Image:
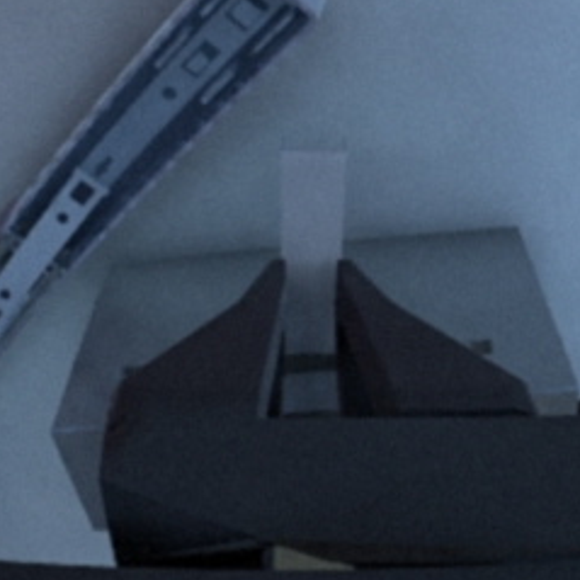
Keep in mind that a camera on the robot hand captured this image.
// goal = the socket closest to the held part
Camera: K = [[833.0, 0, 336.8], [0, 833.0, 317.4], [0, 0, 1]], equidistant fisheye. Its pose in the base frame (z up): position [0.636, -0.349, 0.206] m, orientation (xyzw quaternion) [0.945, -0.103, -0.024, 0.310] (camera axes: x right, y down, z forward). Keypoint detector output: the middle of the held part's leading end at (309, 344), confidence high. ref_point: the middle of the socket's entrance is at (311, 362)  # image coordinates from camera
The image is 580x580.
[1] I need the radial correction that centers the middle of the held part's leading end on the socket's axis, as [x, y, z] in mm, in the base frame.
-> [0.1, 0.0, 1.8]
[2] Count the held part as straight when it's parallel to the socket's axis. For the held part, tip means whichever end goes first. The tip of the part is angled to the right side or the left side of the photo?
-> It is angled to the left side.
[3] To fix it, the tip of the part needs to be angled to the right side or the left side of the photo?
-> It needs to be angled to the right side.
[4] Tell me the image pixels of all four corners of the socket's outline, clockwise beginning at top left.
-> (283, 354), (340, 349), (341, 370), (282, 374)
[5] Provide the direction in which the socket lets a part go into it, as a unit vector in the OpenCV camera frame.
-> [0.09, 0.80, 0.59]
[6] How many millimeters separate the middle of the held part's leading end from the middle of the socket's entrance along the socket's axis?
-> 3.9 mm
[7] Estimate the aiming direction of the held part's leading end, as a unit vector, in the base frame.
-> [-0.24, -0.97, 0.00]
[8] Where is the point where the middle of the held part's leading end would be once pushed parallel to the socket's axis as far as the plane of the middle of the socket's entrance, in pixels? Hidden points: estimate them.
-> (311, 357)
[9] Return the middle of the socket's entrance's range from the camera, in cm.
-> 19.6 cm
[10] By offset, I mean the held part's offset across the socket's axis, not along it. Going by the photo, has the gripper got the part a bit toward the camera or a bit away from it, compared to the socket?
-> A bit away from the camera, 1.8 mm.
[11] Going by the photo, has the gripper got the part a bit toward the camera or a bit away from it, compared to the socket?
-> A bit away from the camera, 1.8 mm.
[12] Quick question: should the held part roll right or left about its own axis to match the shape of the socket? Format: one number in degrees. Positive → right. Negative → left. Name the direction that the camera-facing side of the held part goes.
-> 0
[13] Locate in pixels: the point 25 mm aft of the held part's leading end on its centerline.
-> (311, 253)
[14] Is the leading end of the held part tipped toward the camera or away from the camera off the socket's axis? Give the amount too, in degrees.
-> 1 deg away
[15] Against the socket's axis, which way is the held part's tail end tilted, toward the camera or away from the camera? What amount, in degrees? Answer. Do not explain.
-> 1 deg toward
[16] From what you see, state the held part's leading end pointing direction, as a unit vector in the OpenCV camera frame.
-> [-0.04, 0.80, 0.59]
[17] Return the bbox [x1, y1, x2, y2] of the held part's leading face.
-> [281, 335, 337, 353]
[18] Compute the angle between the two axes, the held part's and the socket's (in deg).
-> 7
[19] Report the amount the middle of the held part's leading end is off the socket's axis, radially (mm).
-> 1.8
